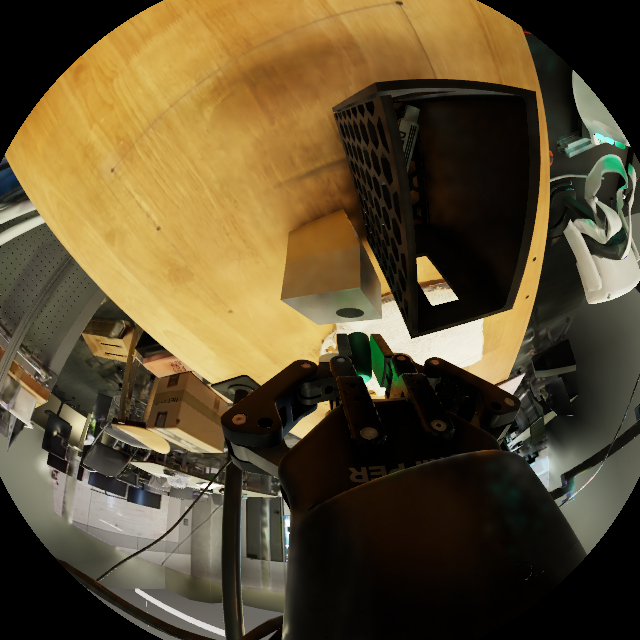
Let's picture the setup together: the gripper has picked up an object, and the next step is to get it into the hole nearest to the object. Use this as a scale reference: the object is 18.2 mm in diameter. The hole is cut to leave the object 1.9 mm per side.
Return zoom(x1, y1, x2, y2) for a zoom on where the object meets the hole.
zoom(320, 300, 430, 410)
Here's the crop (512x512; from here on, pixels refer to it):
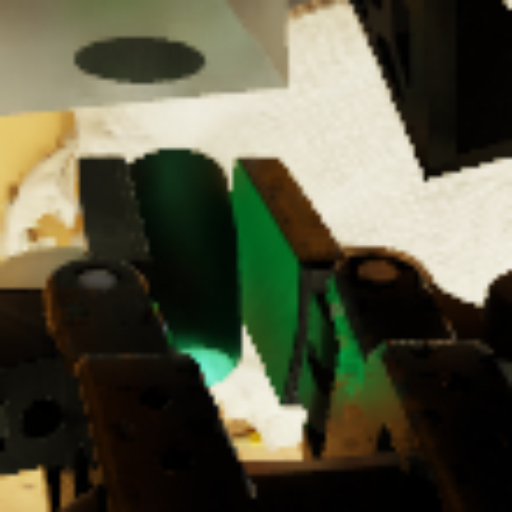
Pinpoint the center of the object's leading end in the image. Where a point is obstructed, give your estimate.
[172, 186]
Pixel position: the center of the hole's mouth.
[139, 61]
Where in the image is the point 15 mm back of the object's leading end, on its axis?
[177, 262]
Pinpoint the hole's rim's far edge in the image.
[140, 84]
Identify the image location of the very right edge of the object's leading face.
[228, 184]
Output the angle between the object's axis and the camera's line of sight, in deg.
49°
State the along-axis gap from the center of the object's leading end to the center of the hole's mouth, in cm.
2.27 cm
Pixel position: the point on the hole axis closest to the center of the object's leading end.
[136, 193]
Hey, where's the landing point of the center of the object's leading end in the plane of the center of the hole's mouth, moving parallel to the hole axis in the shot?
[174, 51]
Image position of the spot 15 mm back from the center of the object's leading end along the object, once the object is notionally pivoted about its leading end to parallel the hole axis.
[169, 280]
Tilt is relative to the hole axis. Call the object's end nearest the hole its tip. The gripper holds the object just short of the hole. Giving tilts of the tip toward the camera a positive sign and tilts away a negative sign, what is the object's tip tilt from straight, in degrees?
-26°
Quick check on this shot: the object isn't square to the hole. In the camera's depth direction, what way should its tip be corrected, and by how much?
Toward the camera, 26°
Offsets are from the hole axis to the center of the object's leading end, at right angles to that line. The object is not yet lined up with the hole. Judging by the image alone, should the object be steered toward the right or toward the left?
Toward the left
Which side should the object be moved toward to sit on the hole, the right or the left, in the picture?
left
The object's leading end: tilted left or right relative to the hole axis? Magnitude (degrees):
Left, 3°
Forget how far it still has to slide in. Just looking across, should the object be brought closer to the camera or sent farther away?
farther away
